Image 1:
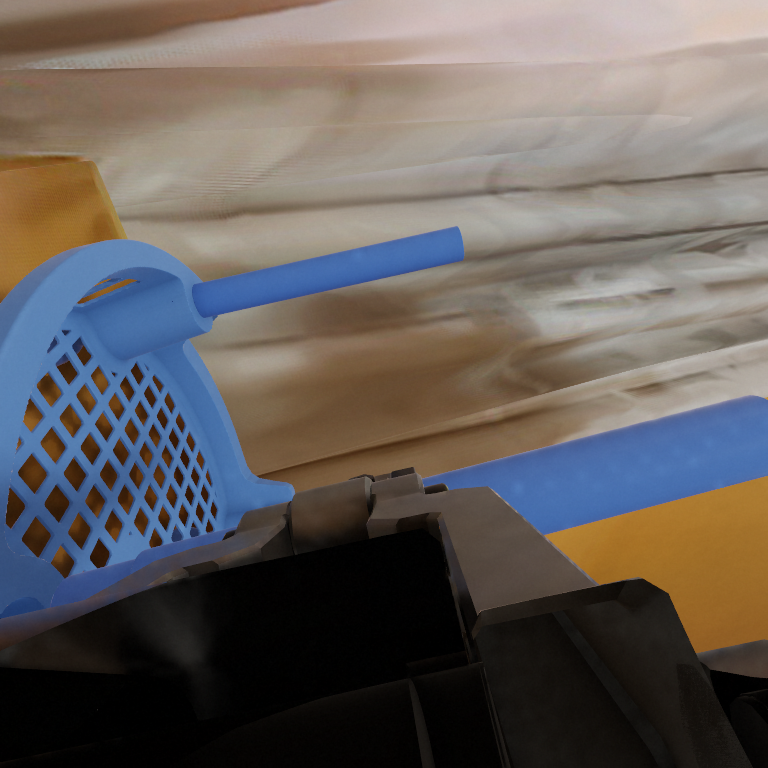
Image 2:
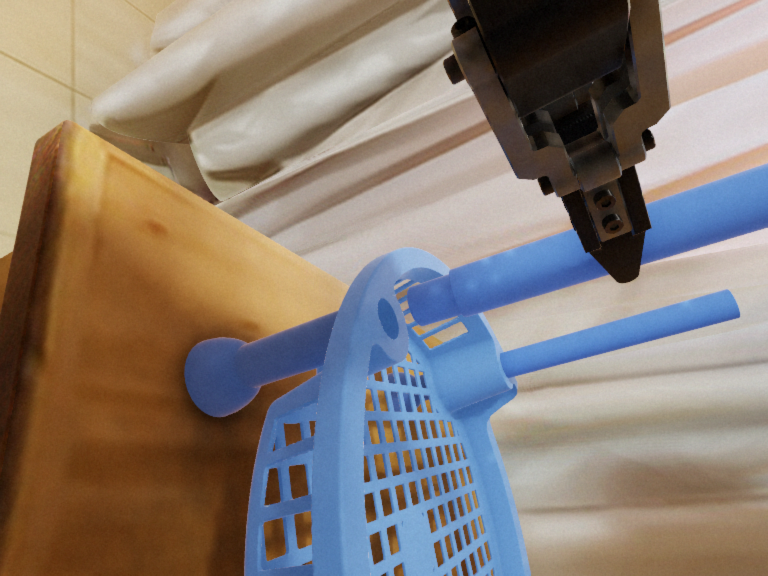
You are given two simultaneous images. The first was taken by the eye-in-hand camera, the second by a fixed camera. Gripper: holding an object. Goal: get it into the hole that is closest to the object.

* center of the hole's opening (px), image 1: [22, 637]
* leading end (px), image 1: [71, 613]
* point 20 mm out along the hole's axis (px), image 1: [101, 620]
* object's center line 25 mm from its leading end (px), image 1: [170, 587]
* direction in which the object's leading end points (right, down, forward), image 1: [-0.97, 0.24, -0.05]
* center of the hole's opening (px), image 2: [388, 318]
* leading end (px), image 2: [414, 307]
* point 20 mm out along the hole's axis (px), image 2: [429, 304]
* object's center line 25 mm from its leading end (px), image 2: [469, 289]
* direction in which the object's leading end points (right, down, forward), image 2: [-0.89, 0.30, 0.33]
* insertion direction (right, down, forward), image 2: [-0.87, 0.32, 0.37]
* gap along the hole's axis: 12 mm
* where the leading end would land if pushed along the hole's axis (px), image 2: [390, 315]
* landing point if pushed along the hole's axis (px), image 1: [23, 624]
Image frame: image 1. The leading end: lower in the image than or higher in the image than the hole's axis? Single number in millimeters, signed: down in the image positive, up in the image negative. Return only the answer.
-3
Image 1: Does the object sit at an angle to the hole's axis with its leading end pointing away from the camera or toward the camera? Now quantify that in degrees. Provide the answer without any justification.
toward, 2°
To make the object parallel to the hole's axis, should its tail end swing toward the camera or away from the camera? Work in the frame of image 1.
toward
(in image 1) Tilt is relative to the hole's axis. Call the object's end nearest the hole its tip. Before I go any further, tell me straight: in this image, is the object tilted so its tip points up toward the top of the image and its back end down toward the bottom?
No
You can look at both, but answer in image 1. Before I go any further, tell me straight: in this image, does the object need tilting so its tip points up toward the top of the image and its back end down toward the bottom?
Yes
